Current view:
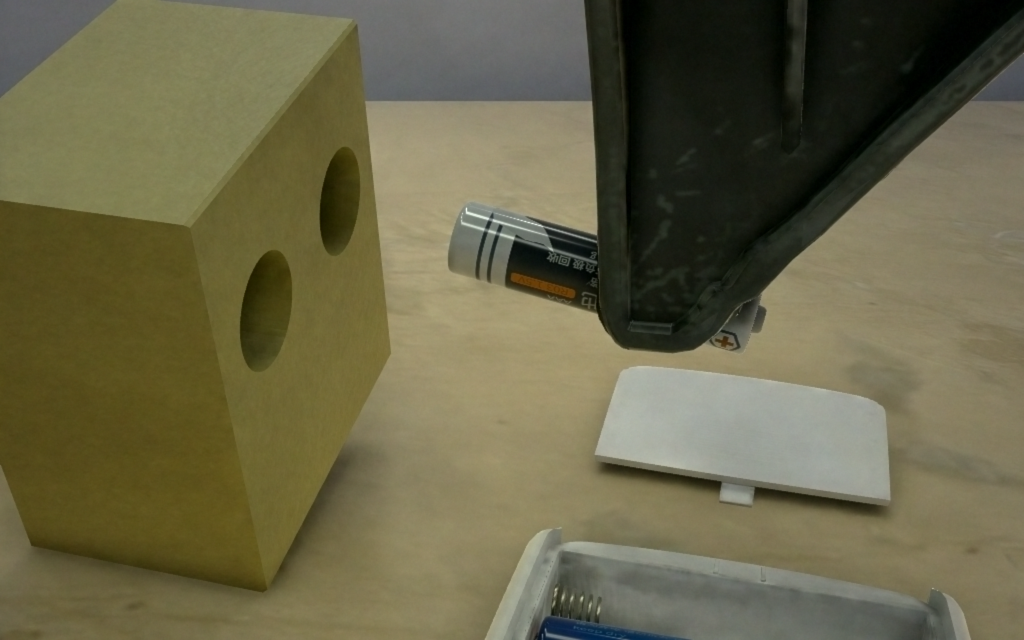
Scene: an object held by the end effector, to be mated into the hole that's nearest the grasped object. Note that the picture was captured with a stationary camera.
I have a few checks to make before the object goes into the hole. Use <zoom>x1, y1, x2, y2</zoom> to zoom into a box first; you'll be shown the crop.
<zoom>220, 10, 630, 420</zoom>
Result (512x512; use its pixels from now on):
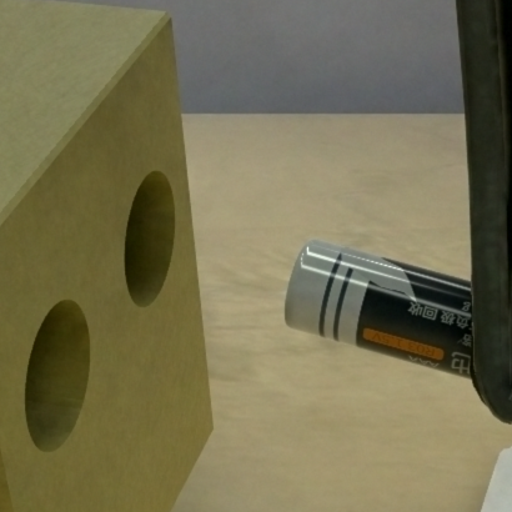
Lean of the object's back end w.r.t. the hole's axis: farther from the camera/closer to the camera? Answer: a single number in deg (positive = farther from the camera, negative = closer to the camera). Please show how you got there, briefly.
If it were straight, the object would be seen about 75° from end-on
It's seen about 77° from end-on
Its back end leans 77 - 75 = 2° farther from the camera, so its leading end points closer to the camera
=> 2
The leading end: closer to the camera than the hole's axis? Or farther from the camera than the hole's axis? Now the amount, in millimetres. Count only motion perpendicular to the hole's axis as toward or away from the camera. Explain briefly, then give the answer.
Leading end at (297, 282), hole at (150, 239)
Gap along the axis ≈ 17.4 mm
Pushed straight in, it lands at (151, 262)
Its miss has a component of 3.7 px farther from the camera
Scale that way ≈ 3.1 px/mm
Offset = 3.7 / 3.1 = 1.2 mm
=> farther, 1.2 mm
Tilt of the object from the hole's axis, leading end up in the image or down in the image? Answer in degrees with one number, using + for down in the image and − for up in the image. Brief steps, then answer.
Leading end at (297, 282)
10 mm back along its center line: (382, 305)
If it were straight, that would be at (383, 293)
The difference has a component of 12.4 px down in the image
At about 9.05 px/mm, that's 12.4 / 9.05 = 1.4 mm
Its back end leans asin(1.4 / 10) = 8° that way, so its leading end points up in the image
=> -8
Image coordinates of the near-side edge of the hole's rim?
(125, 235)
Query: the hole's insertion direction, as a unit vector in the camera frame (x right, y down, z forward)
[-0.97, -0.14, 0.21]
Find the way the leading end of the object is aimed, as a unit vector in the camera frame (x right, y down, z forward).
[-0.95, -0.27, 0.16]
